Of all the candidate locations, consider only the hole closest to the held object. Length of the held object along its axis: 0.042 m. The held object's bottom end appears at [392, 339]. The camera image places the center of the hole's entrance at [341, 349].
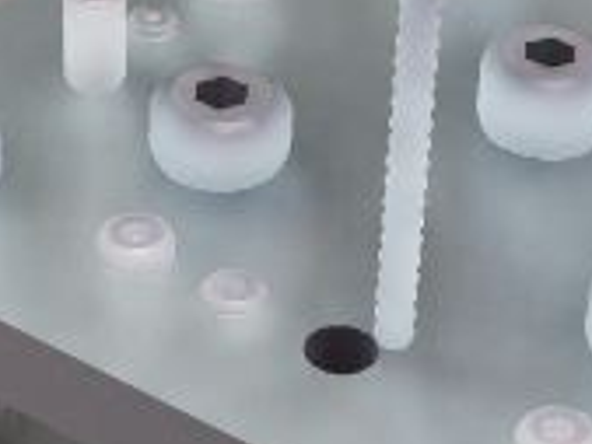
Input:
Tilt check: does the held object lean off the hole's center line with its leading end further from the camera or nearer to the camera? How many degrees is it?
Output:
1° nearer
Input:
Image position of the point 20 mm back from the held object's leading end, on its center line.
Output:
[409, 136]
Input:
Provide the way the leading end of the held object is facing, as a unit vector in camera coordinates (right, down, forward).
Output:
[-0.06, 0.82, 0.57]
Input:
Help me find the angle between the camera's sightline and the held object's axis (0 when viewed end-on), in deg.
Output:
51
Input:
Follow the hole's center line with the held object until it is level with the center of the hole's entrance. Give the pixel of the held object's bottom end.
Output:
[391, 354]
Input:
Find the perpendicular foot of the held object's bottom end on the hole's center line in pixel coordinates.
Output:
[342, 334]
